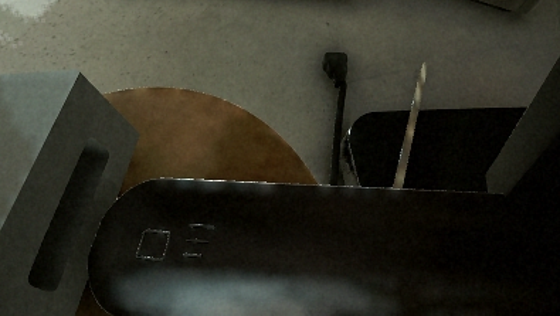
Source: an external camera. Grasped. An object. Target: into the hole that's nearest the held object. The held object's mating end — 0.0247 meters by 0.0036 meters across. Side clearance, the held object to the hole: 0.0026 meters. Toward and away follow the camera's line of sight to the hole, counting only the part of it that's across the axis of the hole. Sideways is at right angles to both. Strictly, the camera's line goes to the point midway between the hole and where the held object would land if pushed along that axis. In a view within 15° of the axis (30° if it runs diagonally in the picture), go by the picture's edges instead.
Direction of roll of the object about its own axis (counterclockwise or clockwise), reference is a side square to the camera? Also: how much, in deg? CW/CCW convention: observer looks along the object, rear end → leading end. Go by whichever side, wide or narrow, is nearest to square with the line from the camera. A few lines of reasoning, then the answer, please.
Across its leading end, its midline runs from (86, 271) to (109, 208)
Square to the camera, that would run from (92, 272) to (104, 206)
So it's rolled about 14° clockwise
So: Clockwise, 14 deg

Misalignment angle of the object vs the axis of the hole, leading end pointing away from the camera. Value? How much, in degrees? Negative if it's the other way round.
7

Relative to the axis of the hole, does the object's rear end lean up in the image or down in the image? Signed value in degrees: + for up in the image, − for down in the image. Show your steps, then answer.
Leading end at (98, 238)
50 mm back along its center line: (355, 264)
If it were straight, that would be at (363, 273)
The difference has a component of 9.5 px up in the image
At about 7.54 px/mm, that's 9.5 / 7.54 = 1.3 mm
Its rear end leans asin(1.3 / 50) = 1° that way, so its leading end points down in the image
So: 1
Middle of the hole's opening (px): (73, 209)
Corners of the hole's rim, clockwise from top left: (89, 133), (111, 152), (54, 294), (23, 283)
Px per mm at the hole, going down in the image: 5.3
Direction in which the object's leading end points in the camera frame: [-0.87, 0.13, 0.48]
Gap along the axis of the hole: 6.2 mm
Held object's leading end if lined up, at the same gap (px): (97, 211)
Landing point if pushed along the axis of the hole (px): (74, 235)
